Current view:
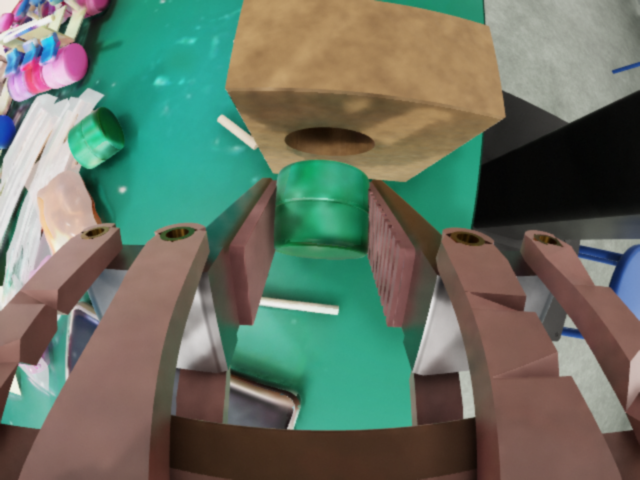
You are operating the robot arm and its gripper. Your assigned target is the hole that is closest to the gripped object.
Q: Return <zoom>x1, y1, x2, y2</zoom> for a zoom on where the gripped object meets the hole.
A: <zoom>200, 70, 440, 310</zoom>
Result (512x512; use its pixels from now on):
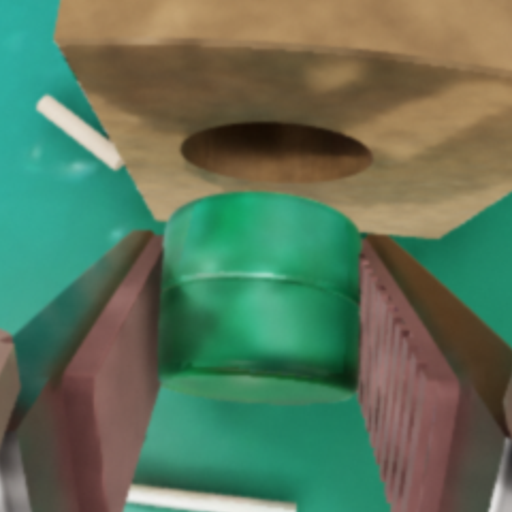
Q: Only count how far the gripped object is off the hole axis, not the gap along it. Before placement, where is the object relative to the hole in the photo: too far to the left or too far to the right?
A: It's too far to the left.
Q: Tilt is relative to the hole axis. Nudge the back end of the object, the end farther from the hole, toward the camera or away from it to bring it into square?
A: Away from it
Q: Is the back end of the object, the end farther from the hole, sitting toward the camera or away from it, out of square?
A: Toward the camera
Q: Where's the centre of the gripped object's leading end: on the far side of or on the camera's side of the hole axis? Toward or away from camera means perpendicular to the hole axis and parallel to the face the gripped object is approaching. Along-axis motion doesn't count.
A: camera's side
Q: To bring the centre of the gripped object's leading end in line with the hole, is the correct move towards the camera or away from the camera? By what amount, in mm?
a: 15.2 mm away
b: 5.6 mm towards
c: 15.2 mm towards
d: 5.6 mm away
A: d
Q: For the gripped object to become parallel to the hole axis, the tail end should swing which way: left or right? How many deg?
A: 1° right
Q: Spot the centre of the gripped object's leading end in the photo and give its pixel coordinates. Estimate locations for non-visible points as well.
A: (263, 229)
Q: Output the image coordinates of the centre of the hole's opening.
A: (276, 156)
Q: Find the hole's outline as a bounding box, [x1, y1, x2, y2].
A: [180, 122, 373, 183]
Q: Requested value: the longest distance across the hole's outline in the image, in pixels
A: 194
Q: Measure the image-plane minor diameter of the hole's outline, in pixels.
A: 60
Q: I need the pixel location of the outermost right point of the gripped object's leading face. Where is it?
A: (360, 236)
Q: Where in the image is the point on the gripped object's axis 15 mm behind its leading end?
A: (257, 318)
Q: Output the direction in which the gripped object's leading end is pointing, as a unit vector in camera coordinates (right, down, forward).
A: [0.07, -0.98, 0.19]
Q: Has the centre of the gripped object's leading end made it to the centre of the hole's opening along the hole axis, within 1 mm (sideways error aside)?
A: no
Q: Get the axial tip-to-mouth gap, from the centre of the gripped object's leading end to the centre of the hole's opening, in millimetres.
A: 14.5
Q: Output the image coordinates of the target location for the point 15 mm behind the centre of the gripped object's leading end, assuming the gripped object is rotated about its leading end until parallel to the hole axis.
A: (258, 321)
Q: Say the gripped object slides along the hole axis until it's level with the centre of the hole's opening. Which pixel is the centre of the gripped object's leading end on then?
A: (268, 145)
